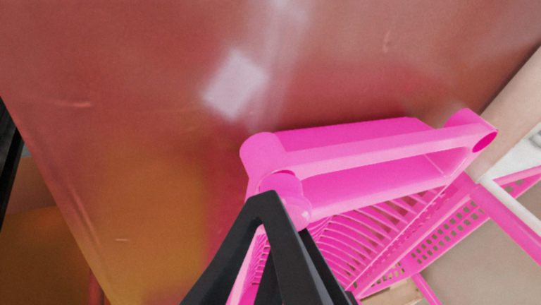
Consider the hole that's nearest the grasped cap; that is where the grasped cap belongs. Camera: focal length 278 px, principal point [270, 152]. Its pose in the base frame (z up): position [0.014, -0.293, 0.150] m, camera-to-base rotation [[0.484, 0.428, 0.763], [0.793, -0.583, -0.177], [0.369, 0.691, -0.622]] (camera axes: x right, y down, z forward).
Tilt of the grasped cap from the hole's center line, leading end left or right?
Right
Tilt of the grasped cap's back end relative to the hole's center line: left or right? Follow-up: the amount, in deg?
Left, 20°
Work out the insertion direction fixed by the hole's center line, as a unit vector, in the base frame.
[0.00, 0.00, -1.00]
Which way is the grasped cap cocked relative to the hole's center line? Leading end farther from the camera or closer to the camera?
Farther
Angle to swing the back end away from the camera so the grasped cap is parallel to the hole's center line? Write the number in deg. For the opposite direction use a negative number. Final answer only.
10
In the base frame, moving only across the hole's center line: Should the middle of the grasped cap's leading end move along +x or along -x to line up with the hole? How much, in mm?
+x, 14.4 mm
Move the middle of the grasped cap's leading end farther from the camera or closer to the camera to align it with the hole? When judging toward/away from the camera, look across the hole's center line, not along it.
Farther
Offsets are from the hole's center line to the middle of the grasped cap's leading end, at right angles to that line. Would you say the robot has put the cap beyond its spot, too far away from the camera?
No
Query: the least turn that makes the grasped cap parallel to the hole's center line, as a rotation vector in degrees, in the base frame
[-17, 14, 0]
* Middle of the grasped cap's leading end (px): [280, 186]
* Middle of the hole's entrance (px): [277, 183]
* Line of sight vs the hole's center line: 58°
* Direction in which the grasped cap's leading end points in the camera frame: [0.01, -0.70, 0.71]
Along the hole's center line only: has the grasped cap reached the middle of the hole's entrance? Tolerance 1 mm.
No
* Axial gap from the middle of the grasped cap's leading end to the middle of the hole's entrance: 12.2 mm
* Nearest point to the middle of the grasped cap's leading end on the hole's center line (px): [285, 200]
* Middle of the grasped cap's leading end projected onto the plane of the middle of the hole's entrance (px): [272, 169]
